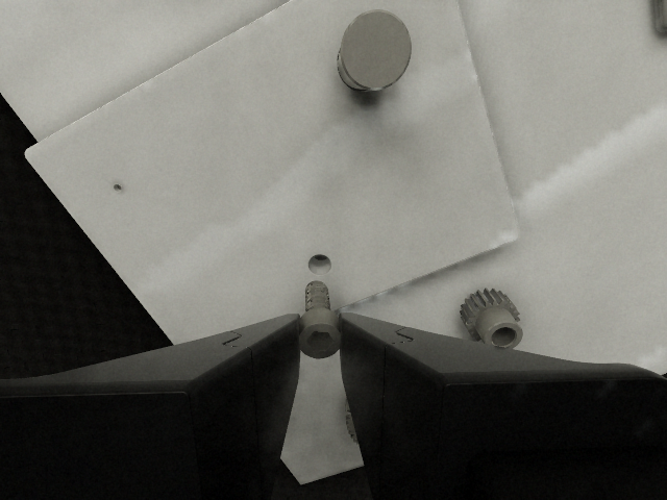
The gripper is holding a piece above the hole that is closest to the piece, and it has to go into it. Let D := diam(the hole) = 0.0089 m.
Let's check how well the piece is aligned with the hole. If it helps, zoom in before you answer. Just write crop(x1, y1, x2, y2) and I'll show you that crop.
crop(280, 250, 400, 370)
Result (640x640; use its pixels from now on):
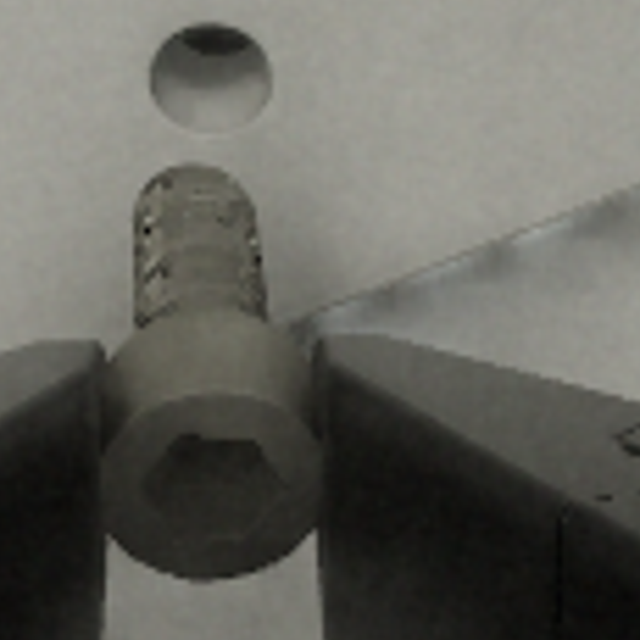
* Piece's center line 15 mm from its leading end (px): (203, 346)
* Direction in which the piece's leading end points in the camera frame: [-0.08, -0.41, 0.91]
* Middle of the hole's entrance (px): (210, 81)
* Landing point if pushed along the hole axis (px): (203, 102)
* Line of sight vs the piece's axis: 31°
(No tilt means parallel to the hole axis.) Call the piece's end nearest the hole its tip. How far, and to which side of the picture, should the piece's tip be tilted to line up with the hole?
4° to the right
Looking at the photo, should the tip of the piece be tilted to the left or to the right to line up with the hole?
To the right.
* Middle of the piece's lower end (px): (194, 216)
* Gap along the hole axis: 16.6 mm
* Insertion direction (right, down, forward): [0.00, -0.41, 0.91]
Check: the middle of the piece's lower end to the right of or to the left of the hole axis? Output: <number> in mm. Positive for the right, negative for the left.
-0.4
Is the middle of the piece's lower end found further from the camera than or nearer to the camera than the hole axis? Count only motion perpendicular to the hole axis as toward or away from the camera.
Further
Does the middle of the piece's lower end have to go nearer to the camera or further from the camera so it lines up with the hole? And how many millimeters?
Nearer, 1.8 mm
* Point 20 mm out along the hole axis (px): (200, 219)
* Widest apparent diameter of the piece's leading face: 123 px
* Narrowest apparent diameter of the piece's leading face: 105 px
